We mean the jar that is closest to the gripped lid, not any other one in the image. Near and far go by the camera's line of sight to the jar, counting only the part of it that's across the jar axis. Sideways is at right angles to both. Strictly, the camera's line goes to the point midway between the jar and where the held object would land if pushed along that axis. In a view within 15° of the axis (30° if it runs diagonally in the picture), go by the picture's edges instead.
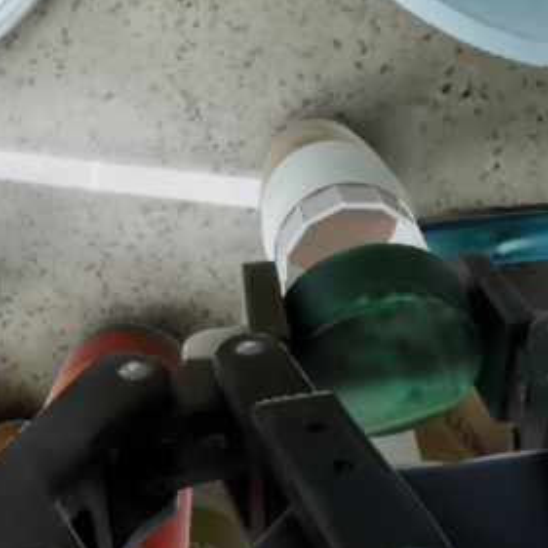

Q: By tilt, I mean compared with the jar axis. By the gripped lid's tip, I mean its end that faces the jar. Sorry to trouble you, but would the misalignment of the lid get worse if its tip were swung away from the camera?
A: No
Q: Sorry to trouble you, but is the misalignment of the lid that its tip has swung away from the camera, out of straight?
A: No
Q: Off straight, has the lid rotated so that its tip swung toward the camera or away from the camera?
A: Toward the camera
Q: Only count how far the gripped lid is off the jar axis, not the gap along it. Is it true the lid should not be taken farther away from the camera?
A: Yes
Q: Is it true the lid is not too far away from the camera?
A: No
